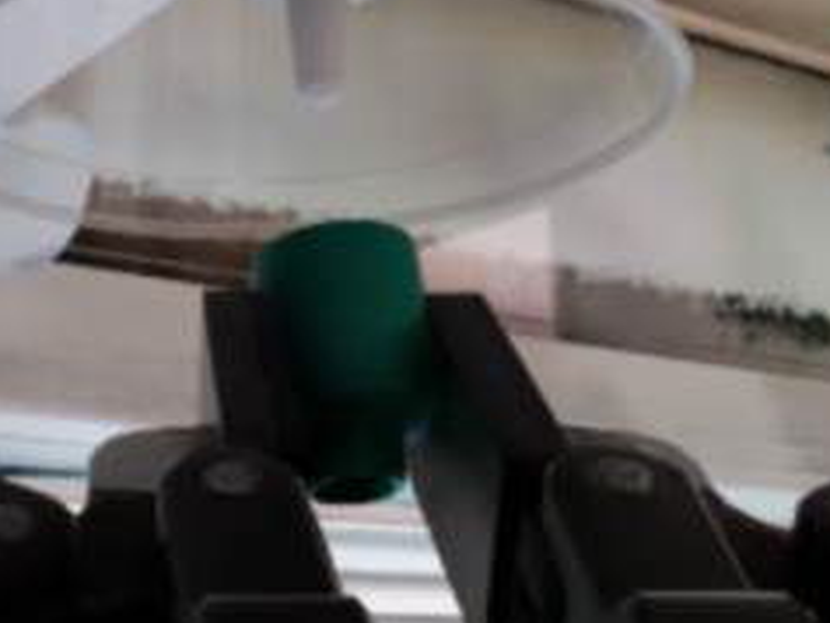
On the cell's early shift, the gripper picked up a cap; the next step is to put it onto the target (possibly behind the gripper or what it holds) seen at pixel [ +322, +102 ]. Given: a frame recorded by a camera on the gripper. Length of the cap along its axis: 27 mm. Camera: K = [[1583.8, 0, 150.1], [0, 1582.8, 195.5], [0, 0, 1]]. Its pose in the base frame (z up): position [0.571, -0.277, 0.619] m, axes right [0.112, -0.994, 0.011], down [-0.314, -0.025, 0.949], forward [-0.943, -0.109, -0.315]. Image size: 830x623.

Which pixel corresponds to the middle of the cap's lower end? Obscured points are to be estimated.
(332, 254)

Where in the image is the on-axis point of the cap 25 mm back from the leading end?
(352, 469)

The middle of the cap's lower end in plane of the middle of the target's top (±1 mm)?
No

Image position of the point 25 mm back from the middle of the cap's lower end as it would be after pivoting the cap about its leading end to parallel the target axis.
(343, 483)

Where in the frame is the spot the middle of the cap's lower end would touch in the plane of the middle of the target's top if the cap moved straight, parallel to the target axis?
(325, 101)

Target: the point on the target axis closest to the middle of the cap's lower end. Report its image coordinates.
(329, 255)

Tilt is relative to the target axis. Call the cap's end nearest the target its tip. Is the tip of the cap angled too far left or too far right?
Too far left

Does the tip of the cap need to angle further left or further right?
Further right

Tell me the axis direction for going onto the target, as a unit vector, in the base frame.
[0.00, 0.00, -1.00]

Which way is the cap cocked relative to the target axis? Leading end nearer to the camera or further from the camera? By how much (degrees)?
Further, 12.6°

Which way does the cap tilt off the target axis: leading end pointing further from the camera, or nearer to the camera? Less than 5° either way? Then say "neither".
Further

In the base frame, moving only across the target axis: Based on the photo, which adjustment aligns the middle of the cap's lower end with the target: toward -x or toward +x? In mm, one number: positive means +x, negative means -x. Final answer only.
0

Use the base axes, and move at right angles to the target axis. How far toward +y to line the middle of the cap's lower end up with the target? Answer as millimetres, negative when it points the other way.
0

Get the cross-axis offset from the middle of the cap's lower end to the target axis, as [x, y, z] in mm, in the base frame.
[-0.4, 0.2, 0.0]

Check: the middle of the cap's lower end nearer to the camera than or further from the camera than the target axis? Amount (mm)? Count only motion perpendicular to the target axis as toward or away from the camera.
0 mm
